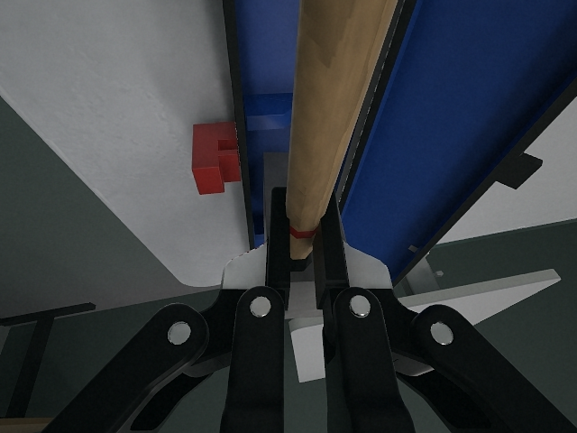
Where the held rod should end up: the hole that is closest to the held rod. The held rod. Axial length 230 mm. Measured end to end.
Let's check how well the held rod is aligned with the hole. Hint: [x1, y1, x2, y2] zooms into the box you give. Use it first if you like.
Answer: [240, 160, 370, 290]
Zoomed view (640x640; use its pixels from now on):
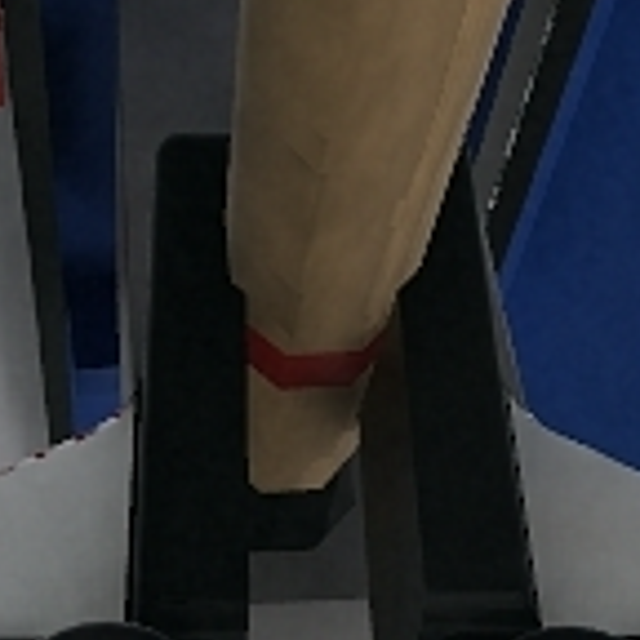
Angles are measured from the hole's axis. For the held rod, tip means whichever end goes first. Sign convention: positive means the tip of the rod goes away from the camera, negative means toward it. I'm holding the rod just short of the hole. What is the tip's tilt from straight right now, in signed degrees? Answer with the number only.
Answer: 9
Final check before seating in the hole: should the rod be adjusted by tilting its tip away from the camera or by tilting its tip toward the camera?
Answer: It should be adjusted by tilting its tip 9° toward the camera.
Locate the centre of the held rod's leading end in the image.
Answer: (284, 426)
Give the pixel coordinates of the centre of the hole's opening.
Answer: (272, 478)
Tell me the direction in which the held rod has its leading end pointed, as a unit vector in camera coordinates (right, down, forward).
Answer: [-0.04, 0.46, 0.89]
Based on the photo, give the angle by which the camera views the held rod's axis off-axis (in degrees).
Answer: 21°
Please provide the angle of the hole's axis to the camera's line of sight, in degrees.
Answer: 28°
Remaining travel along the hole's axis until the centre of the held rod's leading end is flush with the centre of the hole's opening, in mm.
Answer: 9.6 mm
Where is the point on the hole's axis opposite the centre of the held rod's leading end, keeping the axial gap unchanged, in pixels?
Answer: (282, 425)
